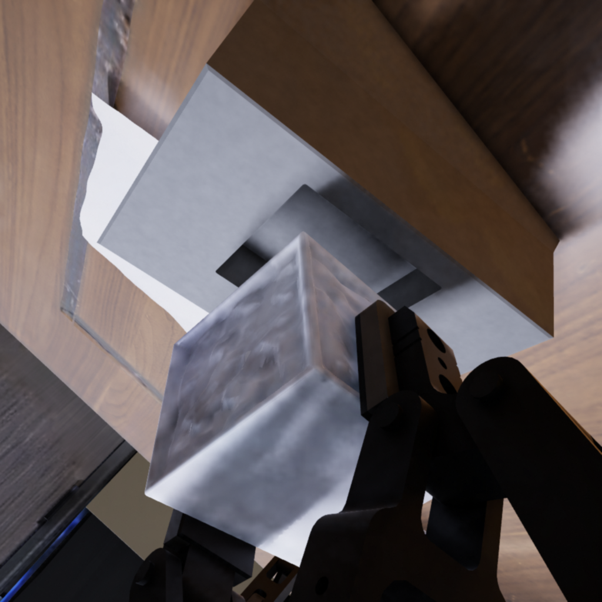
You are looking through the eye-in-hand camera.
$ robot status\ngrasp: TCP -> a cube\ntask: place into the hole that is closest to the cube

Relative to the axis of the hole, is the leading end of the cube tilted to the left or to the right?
left

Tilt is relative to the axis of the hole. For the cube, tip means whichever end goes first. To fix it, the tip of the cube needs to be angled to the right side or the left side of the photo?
It needs to be angled to the right side.

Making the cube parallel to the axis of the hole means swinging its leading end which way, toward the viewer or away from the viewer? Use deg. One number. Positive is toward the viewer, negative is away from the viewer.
17

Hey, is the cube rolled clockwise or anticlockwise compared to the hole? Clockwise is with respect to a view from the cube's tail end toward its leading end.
clockwise

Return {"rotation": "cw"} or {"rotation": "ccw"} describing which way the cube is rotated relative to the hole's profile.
{"rotation": "cw"}

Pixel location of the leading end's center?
(299, 338)

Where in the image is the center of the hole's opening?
(321, 279)

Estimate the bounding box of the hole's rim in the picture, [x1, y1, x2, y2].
[214, 183, 442, 350]

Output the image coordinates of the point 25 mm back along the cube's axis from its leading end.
(303, 401)

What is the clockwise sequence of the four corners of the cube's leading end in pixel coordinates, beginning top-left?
(172, 343), (303, 229), (424, 333), (296, 421)

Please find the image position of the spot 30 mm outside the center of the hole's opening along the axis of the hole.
(295, 353)

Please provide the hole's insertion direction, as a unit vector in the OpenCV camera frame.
[0.27, -0.74, 0.61]

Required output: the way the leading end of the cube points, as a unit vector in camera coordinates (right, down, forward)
[-0.05, -0.61, 0.79]

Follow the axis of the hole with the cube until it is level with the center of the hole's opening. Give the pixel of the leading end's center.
(319, 278)

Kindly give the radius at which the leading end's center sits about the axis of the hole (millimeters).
0.6
